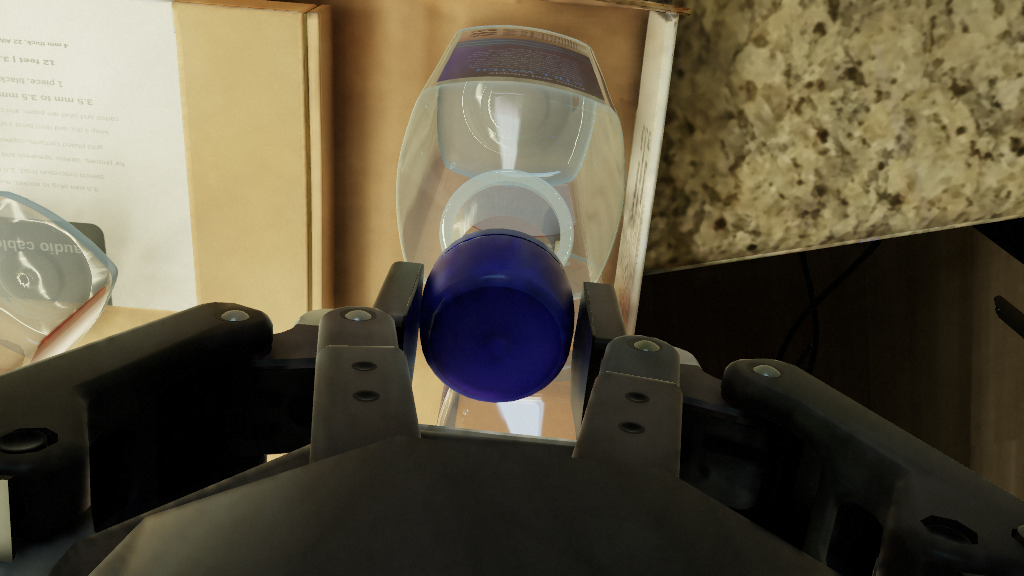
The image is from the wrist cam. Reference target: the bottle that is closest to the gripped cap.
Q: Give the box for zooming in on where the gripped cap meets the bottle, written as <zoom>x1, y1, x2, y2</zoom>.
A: <zoom>400, 200, 640, 440</zoom>
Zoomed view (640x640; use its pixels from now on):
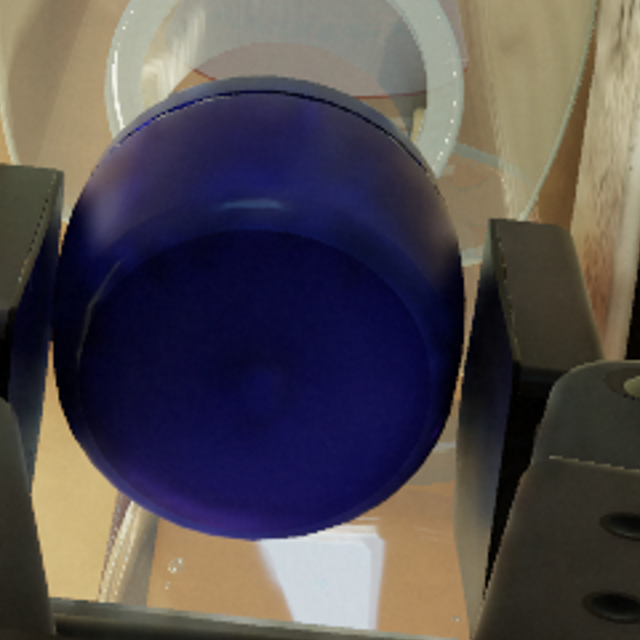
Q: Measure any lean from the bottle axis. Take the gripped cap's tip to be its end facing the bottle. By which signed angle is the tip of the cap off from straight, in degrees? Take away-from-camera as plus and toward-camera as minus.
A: -4.1°
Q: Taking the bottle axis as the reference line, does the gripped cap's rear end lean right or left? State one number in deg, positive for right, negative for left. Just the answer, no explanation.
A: 0.6
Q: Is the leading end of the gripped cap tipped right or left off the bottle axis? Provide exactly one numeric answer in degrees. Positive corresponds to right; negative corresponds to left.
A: -0.6
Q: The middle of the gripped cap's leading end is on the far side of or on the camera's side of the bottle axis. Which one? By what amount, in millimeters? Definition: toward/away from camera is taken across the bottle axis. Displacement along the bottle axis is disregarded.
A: Far side, 1 mm
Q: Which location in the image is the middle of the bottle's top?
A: [279, 168]
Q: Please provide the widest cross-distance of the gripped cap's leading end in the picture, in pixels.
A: 377 px
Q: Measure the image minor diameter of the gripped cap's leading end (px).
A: 332 px
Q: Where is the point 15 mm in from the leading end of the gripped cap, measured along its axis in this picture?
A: [257, 336]
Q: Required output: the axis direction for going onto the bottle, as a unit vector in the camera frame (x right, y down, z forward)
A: [0.02, -0.40, 0.92]
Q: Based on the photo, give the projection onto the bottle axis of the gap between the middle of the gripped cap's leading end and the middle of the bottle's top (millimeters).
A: 15 mm
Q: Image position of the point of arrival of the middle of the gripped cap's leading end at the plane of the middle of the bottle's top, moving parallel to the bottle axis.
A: [269, 173]
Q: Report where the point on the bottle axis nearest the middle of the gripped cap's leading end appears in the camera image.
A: [273, 236]
